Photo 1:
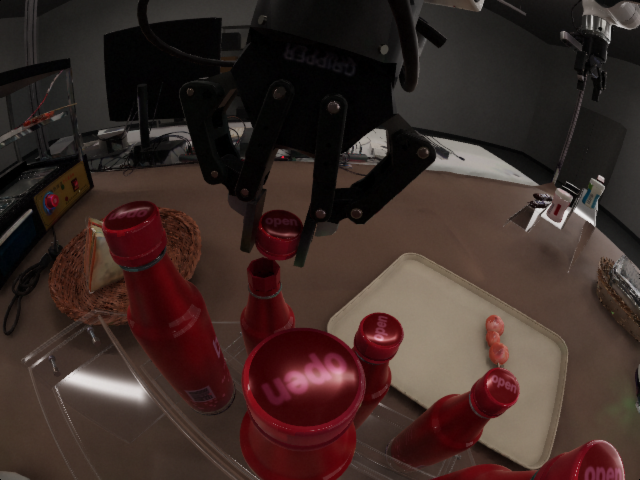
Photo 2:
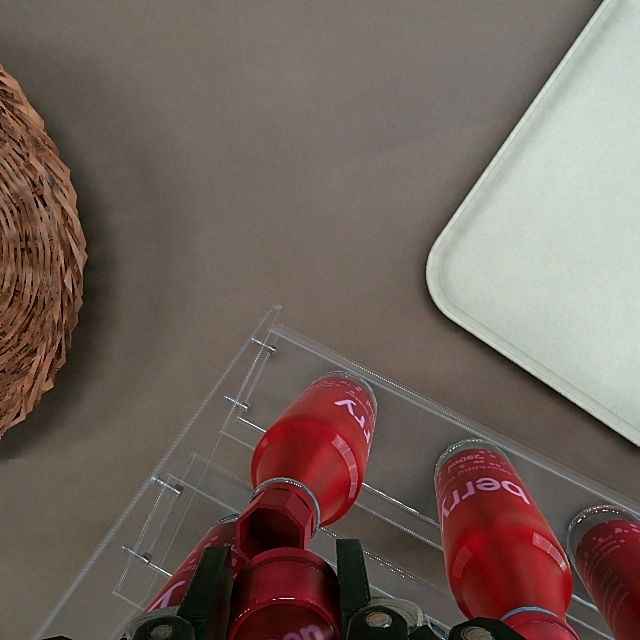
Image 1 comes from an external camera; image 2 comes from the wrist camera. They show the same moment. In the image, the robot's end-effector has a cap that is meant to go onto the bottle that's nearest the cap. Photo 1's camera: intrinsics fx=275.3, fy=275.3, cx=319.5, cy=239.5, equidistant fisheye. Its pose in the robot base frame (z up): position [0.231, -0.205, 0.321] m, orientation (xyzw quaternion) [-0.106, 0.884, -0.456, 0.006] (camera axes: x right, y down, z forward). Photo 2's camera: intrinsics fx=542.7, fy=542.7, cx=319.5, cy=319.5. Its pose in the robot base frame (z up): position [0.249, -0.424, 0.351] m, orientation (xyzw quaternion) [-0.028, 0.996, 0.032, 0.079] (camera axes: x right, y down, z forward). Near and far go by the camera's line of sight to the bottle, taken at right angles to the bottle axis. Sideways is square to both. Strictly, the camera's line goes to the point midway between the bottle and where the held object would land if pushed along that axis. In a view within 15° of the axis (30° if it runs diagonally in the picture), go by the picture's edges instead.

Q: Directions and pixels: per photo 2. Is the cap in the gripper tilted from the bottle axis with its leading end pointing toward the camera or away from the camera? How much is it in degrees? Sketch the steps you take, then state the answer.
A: Leading end at (286, 596)
10 mm back along its center line: (285, 624)
If it were straight, that would be at (277, 618)
The difference has a component of 2.1 px away from the camera
At about 3.74 px/mm, that's 2.1 / 3.74 = 0.6 mm
Its tail end leans asin(0.6 / 10) = 3° that way, so its leading end points toward the camera
Final answer: Toward, 3°
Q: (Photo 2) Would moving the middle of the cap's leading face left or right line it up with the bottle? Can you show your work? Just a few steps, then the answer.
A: Leading end at (286, 596), bottle at (269, 538)
Gap along the axis ≈ 26.5 mm
Pushed straight on, it lands at (305, 548)
Its miss has a component of 36.6 px right
Scale that way ≈ 3.19 px/mm
Offset = 36.6 / 3.19 = 11.5 mm
Final answer: Left
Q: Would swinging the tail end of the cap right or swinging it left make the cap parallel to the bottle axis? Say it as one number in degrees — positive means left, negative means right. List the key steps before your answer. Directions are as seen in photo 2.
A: Leading end at (286, 596)
10 mm back along its center line: (285, 624)
If it were straight, that would be at (277, 618)
The difference has a component of 9.4 px right
At about 4.09 px/mm, that's 9.4 / 4.09 = 2.3 mm
Its tail end leans asin(2.3 / 10) = 13° that way, so its leading end points left
Final answer: 13
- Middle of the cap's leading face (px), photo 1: (277, 242)
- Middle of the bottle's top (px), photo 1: (263, 267)
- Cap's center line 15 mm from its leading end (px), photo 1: (280, 226)
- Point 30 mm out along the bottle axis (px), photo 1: (261, 233)
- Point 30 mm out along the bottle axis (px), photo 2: (240, 591)
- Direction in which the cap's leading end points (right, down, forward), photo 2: [-0.03, -0.21, 0.98]
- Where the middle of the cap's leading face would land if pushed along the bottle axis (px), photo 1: (277, 272)
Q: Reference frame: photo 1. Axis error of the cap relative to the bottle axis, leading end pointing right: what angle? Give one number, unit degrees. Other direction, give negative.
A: -8
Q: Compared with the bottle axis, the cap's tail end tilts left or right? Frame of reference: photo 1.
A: Right
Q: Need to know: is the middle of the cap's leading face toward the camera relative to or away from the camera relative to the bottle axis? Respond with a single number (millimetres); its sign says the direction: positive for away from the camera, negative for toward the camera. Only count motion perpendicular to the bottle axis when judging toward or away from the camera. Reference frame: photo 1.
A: -5.7
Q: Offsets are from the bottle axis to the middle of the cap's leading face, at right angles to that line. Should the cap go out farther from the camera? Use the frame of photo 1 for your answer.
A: Yes
